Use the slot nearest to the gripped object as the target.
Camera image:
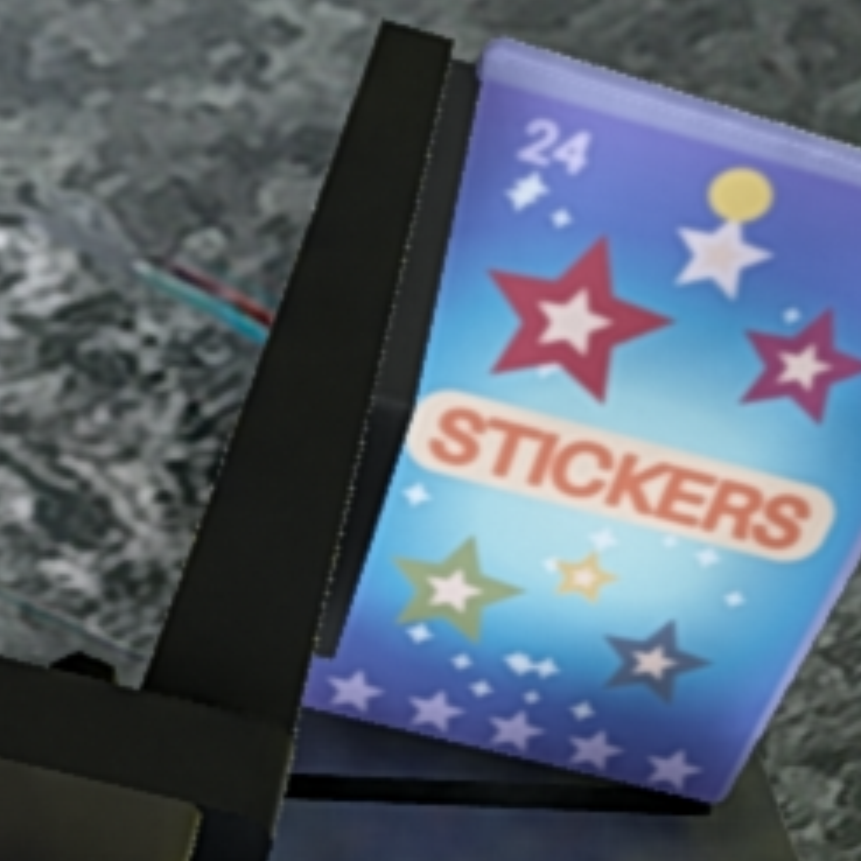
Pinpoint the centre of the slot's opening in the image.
(496, 795)
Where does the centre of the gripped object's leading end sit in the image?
(509, 750)
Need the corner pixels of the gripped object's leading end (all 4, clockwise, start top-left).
(305, 690), (711, 789), (711, 809), (300, 710)
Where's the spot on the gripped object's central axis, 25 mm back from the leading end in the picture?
(572, 599)
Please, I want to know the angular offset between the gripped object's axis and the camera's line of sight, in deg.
41
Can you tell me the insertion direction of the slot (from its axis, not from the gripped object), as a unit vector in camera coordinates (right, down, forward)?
[-0.29, 0.82, 0.50]
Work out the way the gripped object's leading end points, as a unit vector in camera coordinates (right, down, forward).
[-0.28, 0.77, 0.58]
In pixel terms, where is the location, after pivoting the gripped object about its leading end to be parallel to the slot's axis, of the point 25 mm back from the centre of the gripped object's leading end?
(575, 584)
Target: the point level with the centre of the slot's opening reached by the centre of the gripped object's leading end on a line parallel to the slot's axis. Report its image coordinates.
(505, 760)
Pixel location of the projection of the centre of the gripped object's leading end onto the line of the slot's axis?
(500, 784)
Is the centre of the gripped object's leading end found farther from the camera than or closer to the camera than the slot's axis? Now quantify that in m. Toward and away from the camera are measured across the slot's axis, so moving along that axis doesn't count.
0.005 m farther
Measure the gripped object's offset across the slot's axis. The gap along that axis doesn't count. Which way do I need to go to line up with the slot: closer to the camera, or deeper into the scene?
Closer to the camera.
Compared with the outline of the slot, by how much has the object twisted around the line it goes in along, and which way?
Clockwise, 15°.
